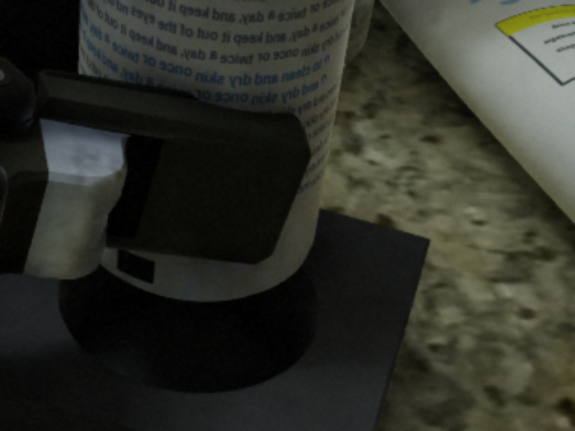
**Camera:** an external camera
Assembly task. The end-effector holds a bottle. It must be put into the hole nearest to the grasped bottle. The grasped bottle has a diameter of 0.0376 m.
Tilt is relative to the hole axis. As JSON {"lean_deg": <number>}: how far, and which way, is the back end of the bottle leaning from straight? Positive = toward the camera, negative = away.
{"lean_deg": -3.0}
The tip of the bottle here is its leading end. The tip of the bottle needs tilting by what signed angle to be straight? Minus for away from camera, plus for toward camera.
-3.0°
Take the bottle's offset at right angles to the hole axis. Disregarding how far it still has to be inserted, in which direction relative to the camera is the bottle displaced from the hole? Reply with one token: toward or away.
away
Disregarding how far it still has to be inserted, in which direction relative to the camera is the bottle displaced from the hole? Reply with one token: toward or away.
away
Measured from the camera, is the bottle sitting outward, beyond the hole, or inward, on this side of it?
Outward
